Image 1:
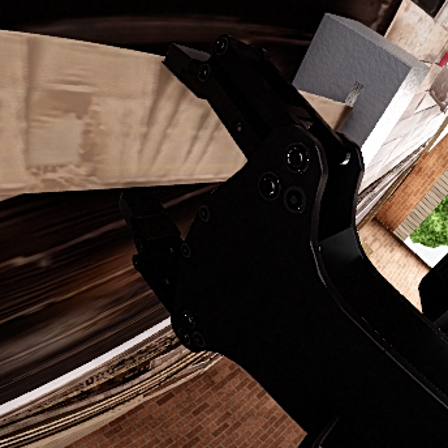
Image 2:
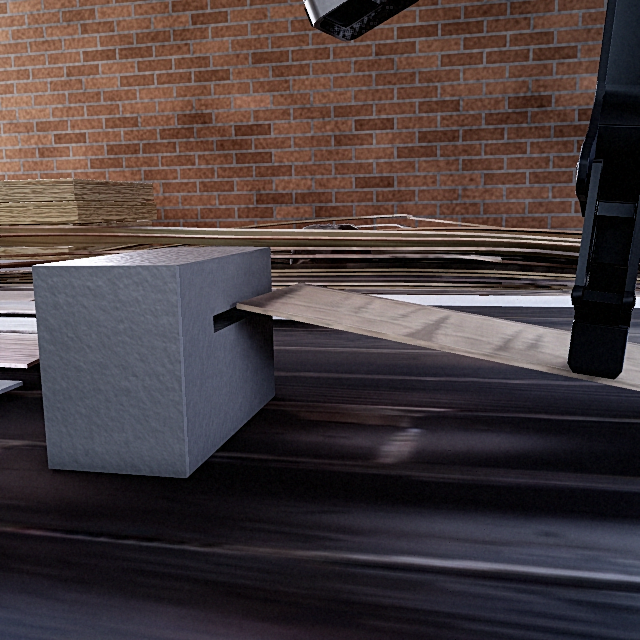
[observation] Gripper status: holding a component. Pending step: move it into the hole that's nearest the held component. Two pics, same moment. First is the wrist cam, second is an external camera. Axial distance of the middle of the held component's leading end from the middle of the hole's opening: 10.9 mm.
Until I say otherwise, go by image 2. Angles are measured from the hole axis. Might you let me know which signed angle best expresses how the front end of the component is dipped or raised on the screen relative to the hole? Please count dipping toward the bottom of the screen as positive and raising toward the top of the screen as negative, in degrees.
-9.3°
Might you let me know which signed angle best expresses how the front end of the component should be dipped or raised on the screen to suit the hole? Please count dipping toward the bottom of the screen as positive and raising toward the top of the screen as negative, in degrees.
+9.3°
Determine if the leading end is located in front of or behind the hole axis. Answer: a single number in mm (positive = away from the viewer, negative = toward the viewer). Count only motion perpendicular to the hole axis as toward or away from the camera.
12.6
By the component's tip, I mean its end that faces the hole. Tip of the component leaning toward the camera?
No
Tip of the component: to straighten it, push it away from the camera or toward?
Toward
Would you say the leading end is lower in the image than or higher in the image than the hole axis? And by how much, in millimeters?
Higher, 8.7 mm
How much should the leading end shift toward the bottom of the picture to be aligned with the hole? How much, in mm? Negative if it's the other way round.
8.7
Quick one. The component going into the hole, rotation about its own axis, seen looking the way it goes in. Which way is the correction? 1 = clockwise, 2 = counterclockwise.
1
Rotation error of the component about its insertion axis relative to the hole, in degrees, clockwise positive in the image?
-3.0
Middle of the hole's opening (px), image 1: [339, 120]
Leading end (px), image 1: [330, 141]
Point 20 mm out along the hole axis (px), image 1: [326, 124]
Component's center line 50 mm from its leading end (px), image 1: [291, 138]
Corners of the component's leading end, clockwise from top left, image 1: [351, 105], [353, 107], [311, 174], [309, 173]
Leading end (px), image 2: [271, 294]
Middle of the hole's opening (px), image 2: [240, 312]
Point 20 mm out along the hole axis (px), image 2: [282, 313]
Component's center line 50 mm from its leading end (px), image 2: [368, 312]
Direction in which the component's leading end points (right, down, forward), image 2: [-0.91, -0.18, 0.38]
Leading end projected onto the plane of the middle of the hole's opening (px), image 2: [249, 294]
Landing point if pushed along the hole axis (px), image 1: [337, 138]
